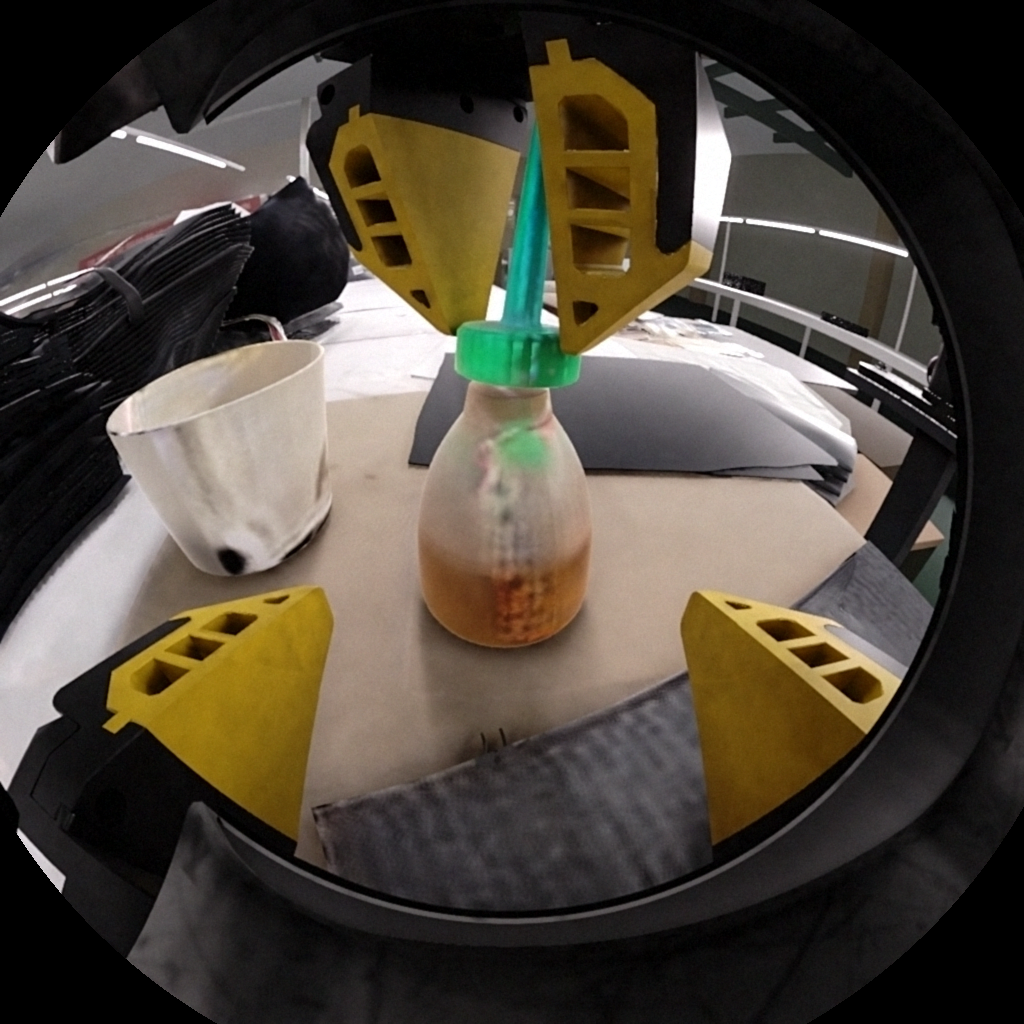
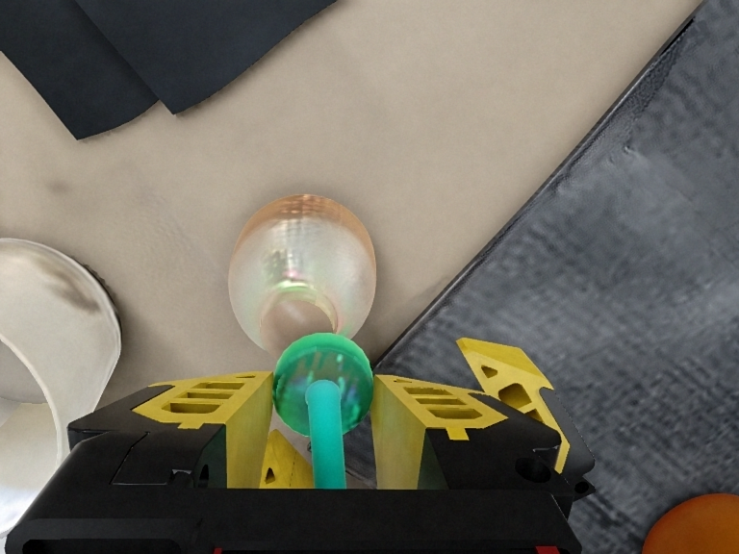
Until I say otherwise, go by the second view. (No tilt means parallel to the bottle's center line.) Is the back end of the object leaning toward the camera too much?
Yes

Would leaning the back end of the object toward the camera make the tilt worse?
Yes

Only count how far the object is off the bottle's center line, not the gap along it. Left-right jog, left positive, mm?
9.2 mm

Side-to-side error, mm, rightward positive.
9.2 mm

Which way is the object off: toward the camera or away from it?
Away from the camera, 11.6 mm.

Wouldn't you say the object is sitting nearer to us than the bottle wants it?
No

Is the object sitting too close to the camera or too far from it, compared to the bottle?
Too far
